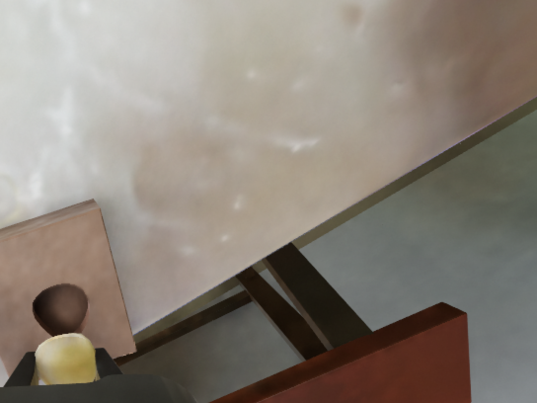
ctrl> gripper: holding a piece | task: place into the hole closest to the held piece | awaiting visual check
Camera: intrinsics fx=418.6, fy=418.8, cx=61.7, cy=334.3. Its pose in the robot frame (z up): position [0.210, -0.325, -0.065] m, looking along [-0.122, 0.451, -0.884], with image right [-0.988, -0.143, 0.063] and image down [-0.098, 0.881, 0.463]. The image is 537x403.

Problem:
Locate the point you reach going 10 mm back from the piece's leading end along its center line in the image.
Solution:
(69,373)

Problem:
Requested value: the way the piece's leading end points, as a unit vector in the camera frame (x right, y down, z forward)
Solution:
[-0.01, -0.52, 0.85]

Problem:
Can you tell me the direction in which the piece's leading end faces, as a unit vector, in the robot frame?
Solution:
[-0.04, -0.08, -1.00]

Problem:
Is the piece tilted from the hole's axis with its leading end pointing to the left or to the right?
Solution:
Right

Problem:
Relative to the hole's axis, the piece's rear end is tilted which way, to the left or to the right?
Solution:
Left

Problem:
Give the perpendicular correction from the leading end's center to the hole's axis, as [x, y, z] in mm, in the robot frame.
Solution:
[0.8, -5.1, 0.0]

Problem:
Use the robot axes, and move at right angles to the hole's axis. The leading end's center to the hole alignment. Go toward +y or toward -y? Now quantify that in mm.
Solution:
5 mm -y

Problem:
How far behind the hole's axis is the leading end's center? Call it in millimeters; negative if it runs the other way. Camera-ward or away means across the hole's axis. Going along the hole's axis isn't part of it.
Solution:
5

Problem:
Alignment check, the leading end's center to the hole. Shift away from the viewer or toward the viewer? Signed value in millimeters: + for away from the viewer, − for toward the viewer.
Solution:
-5
